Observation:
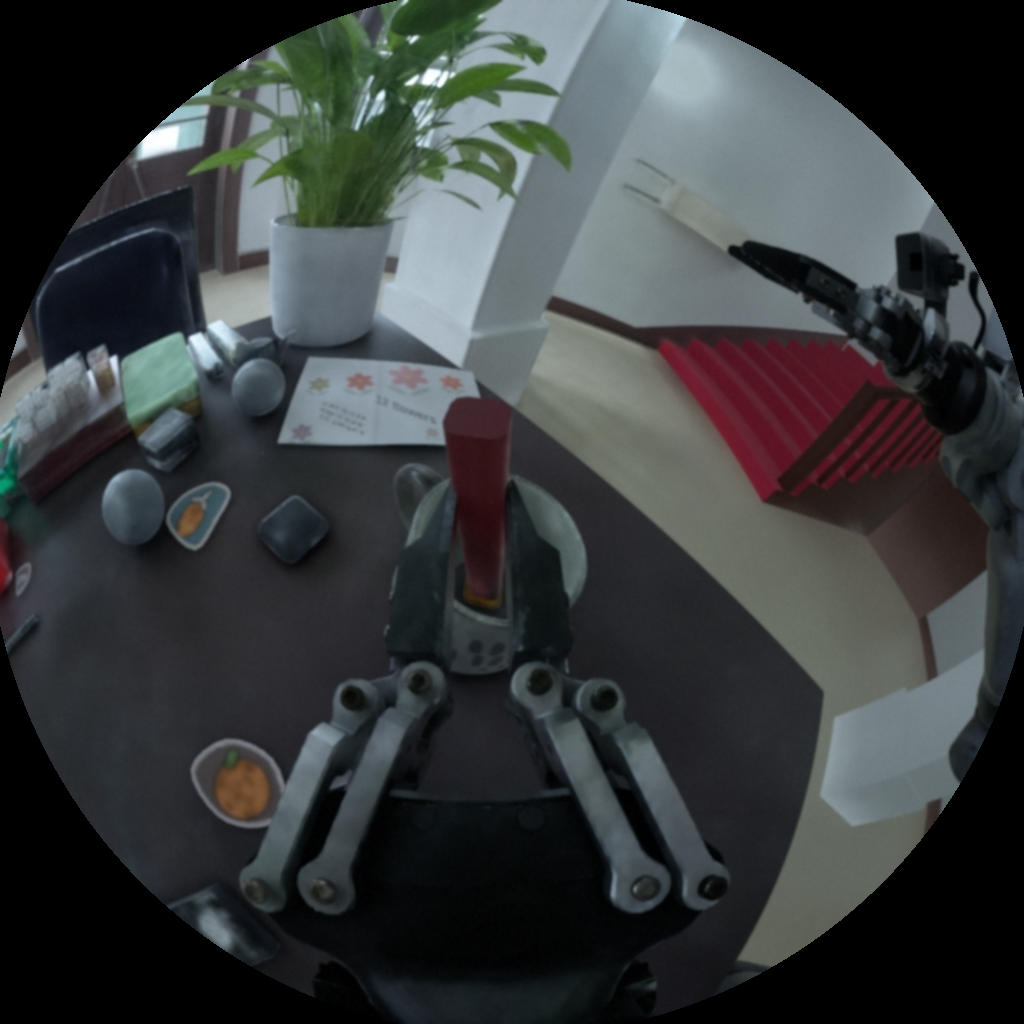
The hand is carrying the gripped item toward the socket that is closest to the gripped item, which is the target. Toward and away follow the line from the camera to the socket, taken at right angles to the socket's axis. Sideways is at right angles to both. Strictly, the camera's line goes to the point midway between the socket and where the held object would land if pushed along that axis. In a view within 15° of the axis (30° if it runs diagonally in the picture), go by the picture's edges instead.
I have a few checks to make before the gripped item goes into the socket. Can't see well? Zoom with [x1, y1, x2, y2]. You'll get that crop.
[420, 520, 550, 650]
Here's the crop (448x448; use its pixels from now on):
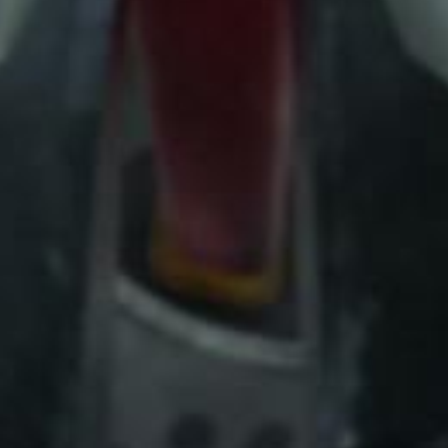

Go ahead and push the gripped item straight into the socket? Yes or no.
No. Tilt the gripped item's rear end 11 degrees to the right and 13 degrees away from the viewer, pivoting on its leading end. Turn it 5 degrees anticlockwise, as seen from its rear end. Move the gripped item 7.5 mm away from the viewer. Then guide it straight in.
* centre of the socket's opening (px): (219, 242)
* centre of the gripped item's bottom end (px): (226, 230)
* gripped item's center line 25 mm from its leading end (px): (222, 168)
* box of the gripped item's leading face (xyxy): [171, 183, 281, 277]
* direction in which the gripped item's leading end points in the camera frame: [-0.05, 0.53, 0.85]
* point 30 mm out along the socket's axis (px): (270, 162)
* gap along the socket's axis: 18.4 mm
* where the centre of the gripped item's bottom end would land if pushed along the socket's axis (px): (198, 275)
